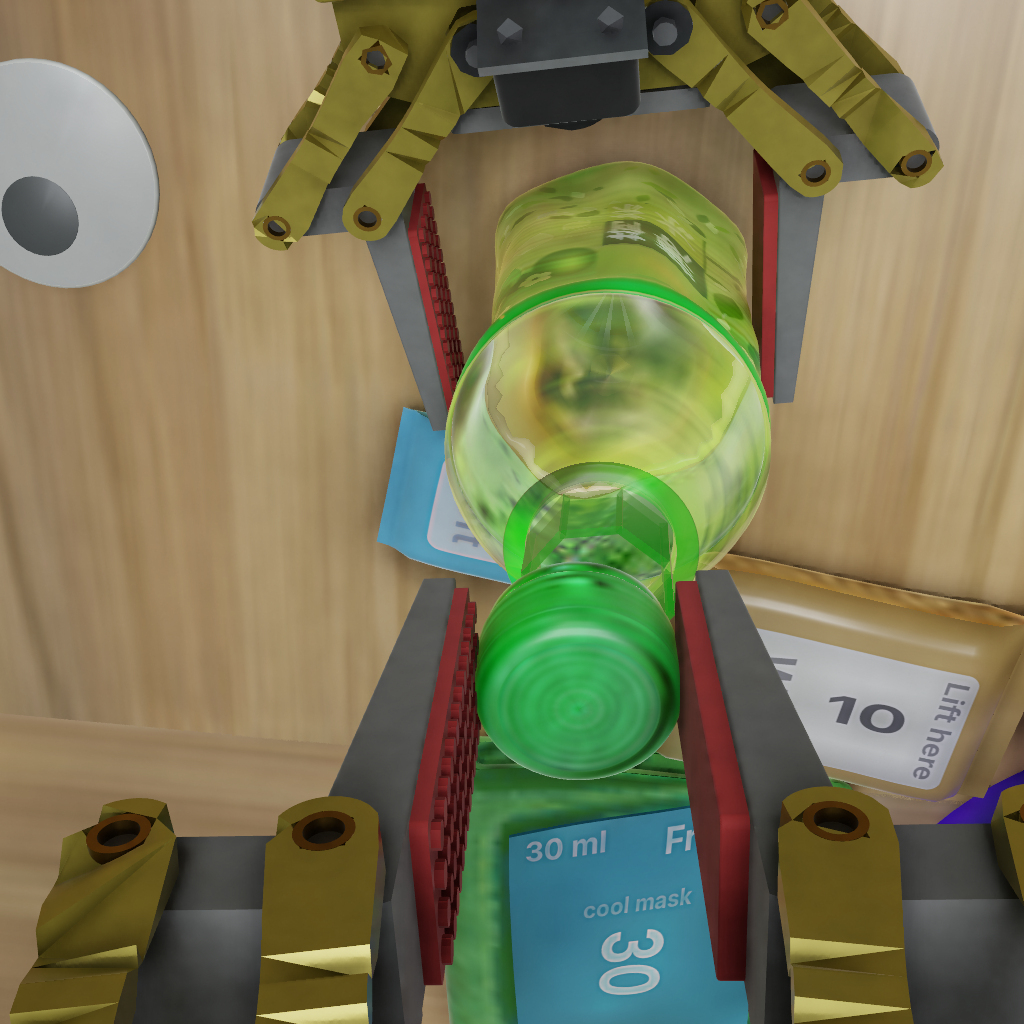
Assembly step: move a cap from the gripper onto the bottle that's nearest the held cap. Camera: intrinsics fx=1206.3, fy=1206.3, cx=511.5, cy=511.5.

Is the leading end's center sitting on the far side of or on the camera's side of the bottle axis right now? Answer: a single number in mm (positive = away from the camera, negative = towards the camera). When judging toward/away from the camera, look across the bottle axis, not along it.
5.3
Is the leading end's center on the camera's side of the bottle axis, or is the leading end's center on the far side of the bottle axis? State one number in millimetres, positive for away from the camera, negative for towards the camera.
5.3
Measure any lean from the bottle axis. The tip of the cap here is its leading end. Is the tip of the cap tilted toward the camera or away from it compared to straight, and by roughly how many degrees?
Toward the camera, 3°
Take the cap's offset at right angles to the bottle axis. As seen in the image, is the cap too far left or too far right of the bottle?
Too far left
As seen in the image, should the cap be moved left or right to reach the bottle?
Right
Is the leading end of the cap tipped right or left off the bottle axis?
Left
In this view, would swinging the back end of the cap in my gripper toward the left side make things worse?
No
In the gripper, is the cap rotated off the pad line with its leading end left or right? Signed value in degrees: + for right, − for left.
0
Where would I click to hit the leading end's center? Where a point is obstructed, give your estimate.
x=576, y=638
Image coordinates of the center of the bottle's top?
x=598, y=594
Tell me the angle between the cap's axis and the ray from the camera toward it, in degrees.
35°
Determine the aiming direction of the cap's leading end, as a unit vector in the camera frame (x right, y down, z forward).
[0.03, -0.49, 0.87]
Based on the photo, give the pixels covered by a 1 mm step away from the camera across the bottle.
5.6
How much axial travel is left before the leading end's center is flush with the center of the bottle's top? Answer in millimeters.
4.7 mm
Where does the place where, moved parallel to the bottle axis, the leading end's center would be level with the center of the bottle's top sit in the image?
x=578, y=622
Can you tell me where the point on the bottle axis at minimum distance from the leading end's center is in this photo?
x=597, y=609
